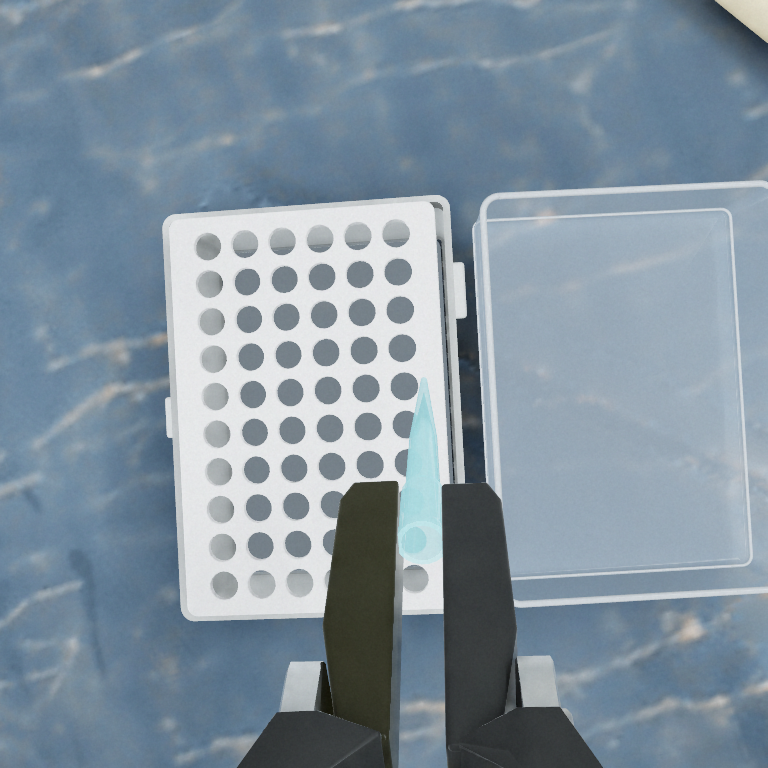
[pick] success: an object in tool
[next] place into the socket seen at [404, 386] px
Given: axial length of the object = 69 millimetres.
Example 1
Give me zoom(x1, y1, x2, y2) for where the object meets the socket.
zoom(370, 300, 500, 430)
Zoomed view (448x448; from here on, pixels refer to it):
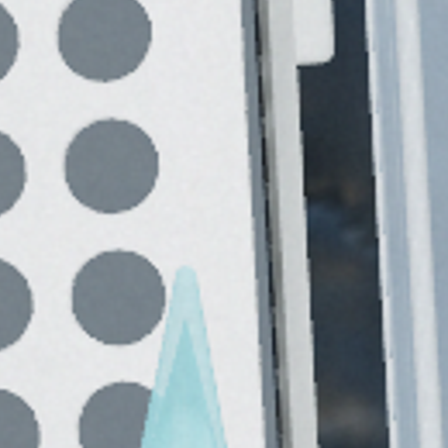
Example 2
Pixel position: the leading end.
(185, 275)
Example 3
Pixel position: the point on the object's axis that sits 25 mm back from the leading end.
(184, 432)
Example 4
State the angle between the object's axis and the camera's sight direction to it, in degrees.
24°
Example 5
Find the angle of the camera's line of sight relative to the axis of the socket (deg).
3°
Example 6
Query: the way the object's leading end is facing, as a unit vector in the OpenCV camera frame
[0.05, -0.42, 0.91]
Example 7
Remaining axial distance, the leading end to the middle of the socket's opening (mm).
Can't tell exactly from nearly end-on: roughly 0 to 21 mm. A side view would help.
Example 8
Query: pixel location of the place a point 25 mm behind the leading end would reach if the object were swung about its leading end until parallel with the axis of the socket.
(172, 268)
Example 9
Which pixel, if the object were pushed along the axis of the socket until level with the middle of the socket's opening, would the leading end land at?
(191, 278)
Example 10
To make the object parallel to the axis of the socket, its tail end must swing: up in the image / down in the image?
up
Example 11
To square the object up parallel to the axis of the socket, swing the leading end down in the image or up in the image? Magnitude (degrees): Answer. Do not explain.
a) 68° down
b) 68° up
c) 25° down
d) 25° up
c
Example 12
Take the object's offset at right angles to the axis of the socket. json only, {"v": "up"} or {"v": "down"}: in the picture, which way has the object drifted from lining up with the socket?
{"v": "up"}
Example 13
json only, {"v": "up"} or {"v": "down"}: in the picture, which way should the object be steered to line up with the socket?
{"v": "down"}
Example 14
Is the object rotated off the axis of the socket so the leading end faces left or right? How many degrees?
left, 1°
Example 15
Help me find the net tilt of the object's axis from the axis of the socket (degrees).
26°
